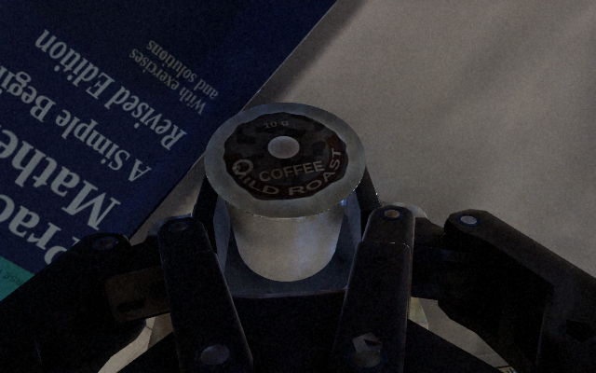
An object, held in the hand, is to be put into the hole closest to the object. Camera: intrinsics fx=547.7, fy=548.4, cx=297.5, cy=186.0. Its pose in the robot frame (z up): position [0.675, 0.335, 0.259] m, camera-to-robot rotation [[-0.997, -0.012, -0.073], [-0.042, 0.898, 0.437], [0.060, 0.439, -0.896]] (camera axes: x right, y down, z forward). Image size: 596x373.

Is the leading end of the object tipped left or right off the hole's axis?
right
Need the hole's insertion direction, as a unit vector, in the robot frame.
[0.00, 0.91, -0.42]
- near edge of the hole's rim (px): (296, 300)
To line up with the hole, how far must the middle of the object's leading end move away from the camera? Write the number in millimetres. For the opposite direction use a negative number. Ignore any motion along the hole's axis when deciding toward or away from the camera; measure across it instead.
1
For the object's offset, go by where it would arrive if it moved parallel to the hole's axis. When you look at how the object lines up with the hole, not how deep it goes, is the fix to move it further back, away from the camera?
Yes
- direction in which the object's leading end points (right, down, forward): [0.00, 0.66, 0.75]
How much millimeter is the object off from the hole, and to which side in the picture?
6 mm to the left
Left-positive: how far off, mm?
6 mm
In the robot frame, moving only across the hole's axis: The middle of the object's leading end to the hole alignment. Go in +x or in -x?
-x
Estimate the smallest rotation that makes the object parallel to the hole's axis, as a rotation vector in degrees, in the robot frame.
[-2, -1, -3]
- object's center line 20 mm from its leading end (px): (286, 205)
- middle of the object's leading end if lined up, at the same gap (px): (302, 238)
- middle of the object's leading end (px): (286, 239)
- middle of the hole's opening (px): (302, 244)
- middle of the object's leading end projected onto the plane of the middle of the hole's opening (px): (286, 245)
